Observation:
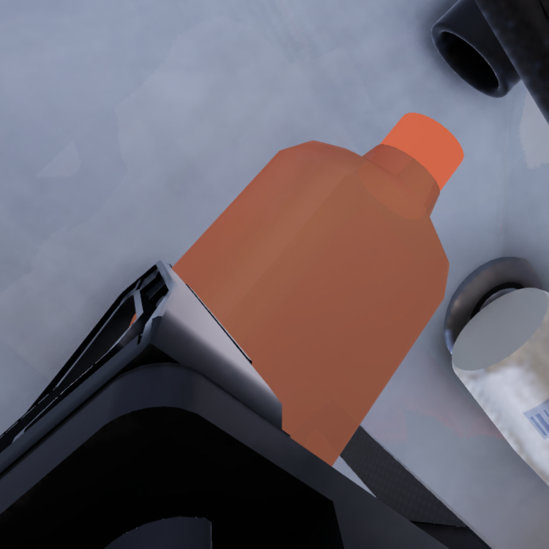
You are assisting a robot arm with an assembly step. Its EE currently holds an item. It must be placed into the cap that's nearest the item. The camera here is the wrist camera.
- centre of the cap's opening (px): (466, 63)
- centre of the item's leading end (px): (431, 139)
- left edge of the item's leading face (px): (403, 115)
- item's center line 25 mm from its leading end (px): (384, 199)
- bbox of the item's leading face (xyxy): [401, 112, 463, 164]
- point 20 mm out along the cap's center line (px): (421, 108)
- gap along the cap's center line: 23.6 mm
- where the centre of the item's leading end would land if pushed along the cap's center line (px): (484, 86)
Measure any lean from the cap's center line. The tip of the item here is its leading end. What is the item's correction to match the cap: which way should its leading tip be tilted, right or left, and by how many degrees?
Right, 6 degrees
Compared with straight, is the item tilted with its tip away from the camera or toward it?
It's tilted with its tip away from the camera.
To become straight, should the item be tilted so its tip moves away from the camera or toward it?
It should be tilted so its tip moves toward the camera.
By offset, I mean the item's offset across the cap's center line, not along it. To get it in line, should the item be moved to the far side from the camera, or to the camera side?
To the camera side, 4.1 mm.
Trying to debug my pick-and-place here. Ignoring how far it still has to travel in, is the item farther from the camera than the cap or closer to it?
Farther
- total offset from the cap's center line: 9.8 mm
